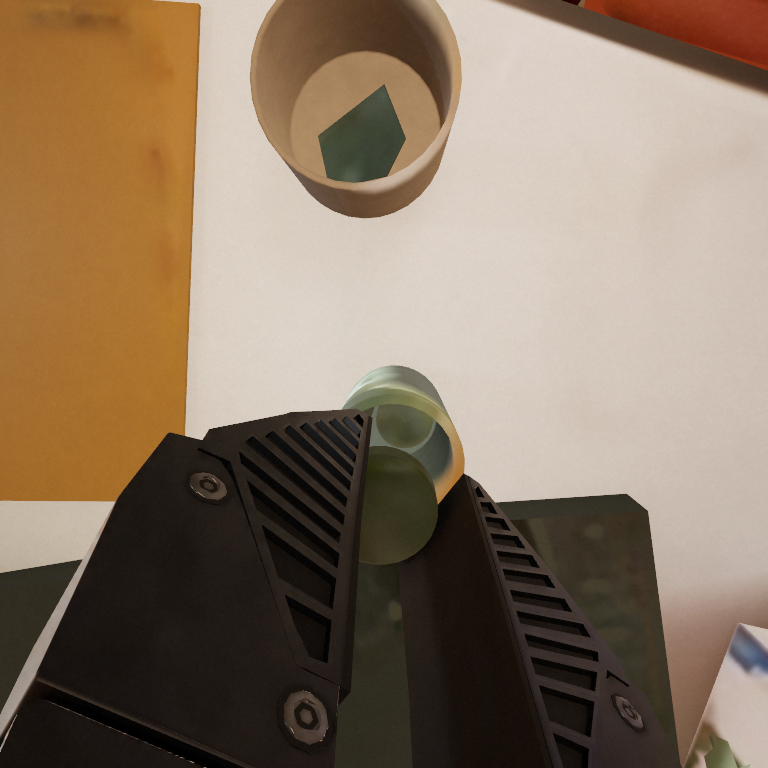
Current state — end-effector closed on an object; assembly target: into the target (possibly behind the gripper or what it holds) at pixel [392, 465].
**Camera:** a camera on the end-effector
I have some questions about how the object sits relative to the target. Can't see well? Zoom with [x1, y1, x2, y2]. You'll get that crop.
[210, 340, 490, 620]
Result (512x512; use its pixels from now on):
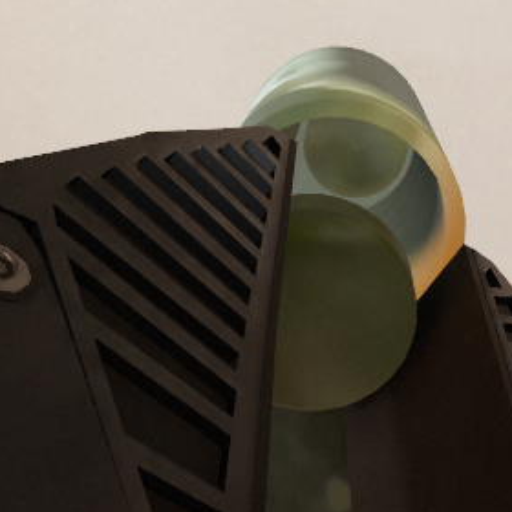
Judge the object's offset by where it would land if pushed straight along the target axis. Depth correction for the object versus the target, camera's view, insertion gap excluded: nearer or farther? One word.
nearer
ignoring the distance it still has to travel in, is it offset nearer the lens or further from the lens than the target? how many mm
further from the lens, 3.1 mm
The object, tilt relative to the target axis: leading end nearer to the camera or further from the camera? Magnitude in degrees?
nearer, 1.6 deg
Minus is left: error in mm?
-2.6 mm
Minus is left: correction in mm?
2.6 mm
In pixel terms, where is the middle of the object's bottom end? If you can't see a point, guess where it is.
[311, 290]
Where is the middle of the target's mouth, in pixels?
[334, 229]
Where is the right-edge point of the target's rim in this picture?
[449, 235]
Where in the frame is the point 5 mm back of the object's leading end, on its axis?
[309, 307]
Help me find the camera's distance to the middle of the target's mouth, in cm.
13.3 cm
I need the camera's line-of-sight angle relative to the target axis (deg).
18.1 deg
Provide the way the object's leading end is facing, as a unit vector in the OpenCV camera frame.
[0.03, -0.18, 0.98]
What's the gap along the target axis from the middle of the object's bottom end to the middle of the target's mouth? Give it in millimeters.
16.0 mm
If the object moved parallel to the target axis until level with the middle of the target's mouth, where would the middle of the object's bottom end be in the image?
[314, 248]
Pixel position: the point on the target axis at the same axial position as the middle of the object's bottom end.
[333, 268]
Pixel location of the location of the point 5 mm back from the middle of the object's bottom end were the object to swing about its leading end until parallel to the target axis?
[309, 306]
